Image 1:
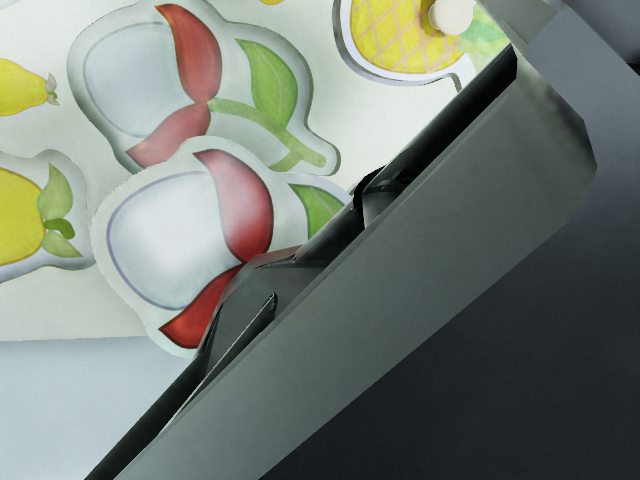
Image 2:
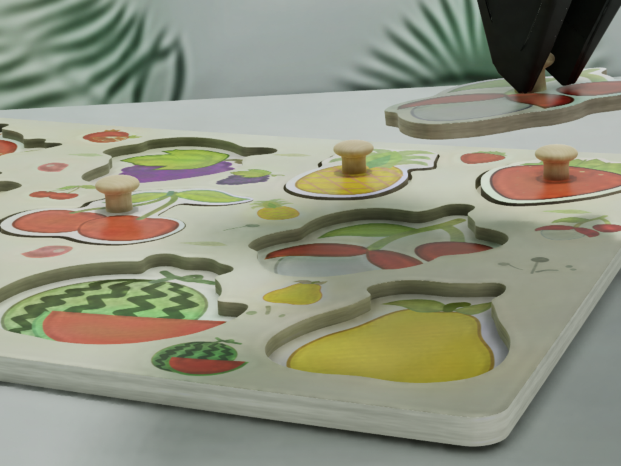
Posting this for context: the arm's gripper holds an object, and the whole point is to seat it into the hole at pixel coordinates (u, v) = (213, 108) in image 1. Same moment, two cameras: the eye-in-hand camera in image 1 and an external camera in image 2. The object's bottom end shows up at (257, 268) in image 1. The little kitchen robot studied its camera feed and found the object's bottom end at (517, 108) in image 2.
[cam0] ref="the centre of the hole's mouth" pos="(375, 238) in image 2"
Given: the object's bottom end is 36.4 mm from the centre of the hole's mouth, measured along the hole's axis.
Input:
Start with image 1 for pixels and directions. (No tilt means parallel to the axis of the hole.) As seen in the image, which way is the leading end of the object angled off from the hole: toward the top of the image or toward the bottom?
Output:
bottom
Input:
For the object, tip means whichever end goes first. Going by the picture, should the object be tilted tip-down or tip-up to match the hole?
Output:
tip-up
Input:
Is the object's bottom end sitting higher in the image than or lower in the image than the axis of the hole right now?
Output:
Lower
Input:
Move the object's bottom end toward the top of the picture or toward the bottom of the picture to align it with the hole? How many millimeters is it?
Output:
Up, 37.7 mm
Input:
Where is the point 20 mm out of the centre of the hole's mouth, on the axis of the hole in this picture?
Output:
(230, 107)
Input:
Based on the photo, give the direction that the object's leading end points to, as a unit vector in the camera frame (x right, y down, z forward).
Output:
[-0.36, -0.09, 0.93]
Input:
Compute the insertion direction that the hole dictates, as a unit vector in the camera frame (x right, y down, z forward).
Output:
[-0.37, -0.17, 0.92]
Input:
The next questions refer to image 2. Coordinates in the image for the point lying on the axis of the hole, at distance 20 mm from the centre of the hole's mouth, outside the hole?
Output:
(374, 165)
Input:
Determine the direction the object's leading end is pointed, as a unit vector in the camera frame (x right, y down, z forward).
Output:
[0.11, 0.96, 0.25]
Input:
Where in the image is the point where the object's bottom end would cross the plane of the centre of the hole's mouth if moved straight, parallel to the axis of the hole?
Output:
(515, 245)
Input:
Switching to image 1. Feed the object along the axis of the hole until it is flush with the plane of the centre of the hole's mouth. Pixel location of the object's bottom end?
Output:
(221, 242)
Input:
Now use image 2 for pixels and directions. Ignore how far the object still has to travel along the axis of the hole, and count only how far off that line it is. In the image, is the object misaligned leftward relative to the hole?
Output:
No
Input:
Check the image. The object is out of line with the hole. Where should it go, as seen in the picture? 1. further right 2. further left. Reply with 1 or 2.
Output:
2
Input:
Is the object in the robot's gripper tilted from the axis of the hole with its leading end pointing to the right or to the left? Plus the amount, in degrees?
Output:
Right, 5 degrees
